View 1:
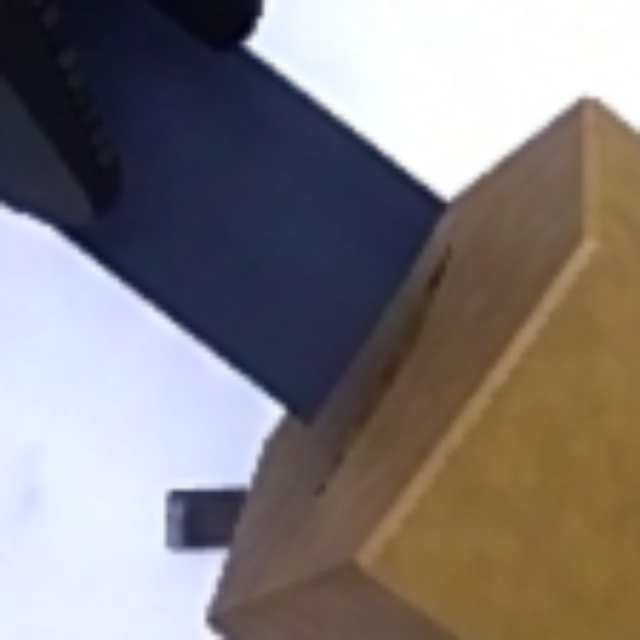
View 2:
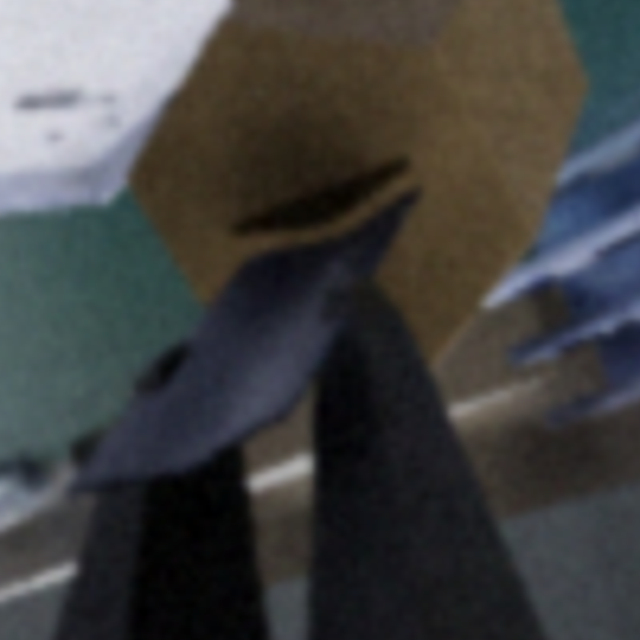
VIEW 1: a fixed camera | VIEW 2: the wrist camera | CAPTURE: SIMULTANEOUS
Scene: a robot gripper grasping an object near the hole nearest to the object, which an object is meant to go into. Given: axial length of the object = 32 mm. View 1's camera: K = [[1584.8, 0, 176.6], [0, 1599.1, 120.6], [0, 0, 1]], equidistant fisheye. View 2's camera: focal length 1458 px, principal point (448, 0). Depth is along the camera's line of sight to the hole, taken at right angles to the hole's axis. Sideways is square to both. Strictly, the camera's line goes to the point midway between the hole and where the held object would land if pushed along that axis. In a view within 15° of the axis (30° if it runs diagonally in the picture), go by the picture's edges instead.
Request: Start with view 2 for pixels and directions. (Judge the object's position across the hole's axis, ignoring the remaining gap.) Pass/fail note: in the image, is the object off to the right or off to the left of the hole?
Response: Off to the right
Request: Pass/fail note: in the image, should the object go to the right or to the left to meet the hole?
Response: To the left
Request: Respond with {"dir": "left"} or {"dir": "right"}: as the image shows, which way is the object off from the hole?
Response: {"dir": "right"}
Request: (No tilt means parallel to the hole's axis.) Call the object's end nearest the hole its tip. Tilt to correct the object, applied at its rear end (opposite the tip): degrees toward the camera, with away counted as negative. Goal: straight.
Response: -6°
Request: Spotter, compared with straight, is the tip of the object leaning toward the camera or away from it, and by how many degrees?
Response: Away from the camera, 6°
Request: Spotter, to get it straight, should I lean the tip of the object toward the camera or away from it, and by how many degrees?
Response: Toward the camera, 6°
